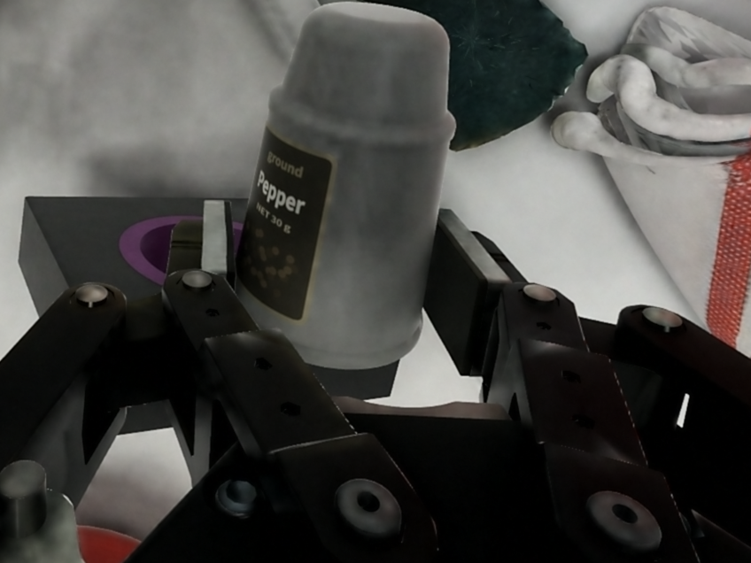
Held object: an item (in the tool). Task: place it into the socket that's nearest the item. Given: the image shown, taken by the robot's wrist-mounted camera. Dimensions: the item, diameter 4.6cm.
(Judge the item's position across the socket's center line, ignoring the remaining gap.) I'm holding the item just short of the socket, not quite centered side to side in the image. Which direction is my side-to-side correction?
Leftward.
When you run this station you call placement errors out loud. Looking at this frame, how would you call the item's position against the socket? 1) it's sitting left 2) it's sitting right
2
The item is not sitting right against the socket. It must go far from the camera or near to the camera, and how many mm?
Far from the camera, by 29.2 mm.
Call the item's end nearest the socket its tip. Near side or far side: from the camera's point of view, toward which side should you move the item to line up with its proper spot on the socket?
Far side
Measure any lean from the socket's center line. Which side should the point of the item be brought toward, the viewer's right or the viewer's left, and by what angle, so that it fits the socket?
The viewer's left, 2°
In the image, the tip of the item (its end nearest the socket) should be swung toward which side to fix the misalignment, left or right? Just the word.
left
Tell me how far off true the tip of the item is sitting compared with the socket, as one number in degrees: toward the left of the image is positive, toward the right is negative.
-2°
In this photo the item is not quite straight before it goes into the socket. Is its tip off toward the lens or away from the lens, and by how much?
Away from the lens, 8°
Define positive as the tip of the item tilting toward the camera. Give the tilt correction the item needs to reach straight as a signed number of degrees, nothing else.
8
